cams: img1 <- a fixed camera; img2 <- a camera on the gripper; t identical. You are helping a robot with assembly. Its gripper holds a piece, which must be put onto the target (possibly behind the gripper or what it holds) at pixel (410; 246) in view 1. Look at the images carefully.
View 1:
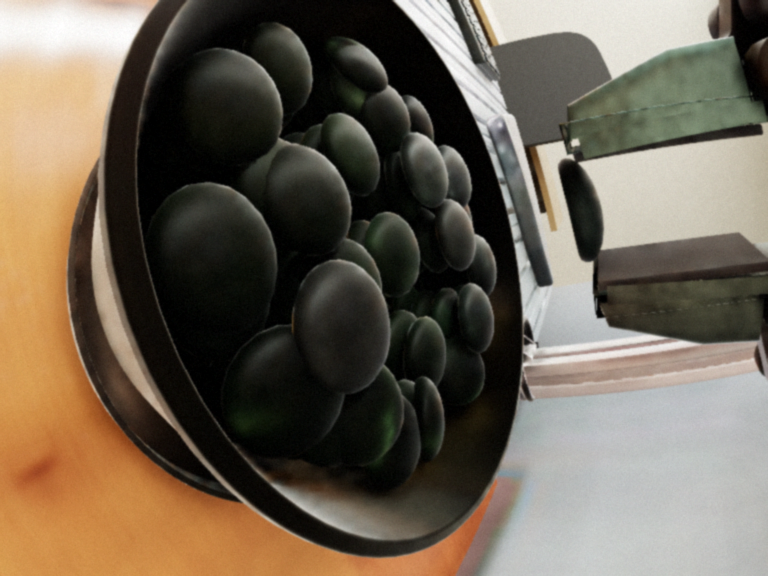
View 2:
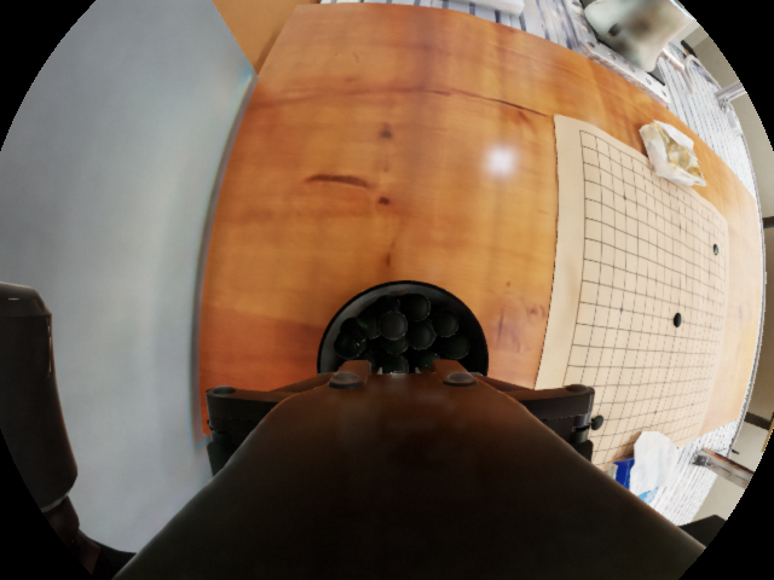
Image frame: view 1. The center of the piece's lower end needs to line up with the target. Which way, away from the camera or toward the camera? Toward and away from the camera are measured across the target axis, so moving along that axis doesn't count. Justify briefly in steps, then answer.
View 1: leading end at (569, 211), target at (410, 246)
View 2: leading end at (398, 386), target at (396, 371)
Let g be the gap along the axis, d the offset away from view 1's camera, and s the offset downward in view 1
s ≈ 0.3 mm
In view 1 it looks 33.0 mm out along the axis: 0.89 g + 0.46 d = 33.0
In view 2 it looks 9.7 mm out along the axis: 0.3 g + 0.91 d - 0.29 s = 9.7
Solving: g = 38.0 mm, d = -1.8 mm
Answer: away
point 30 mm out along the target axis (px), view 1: (533, 218)
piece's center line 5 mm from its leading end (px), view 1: (592, 206)
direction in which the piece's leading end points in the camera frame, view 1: [-0.83, 0.17, 0.54]
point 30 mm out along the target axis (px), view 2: (397, 384)
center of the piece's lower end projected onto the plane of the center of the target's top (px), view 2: (396, 369)
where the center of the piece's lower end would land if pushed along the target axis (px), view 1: (407, 248)
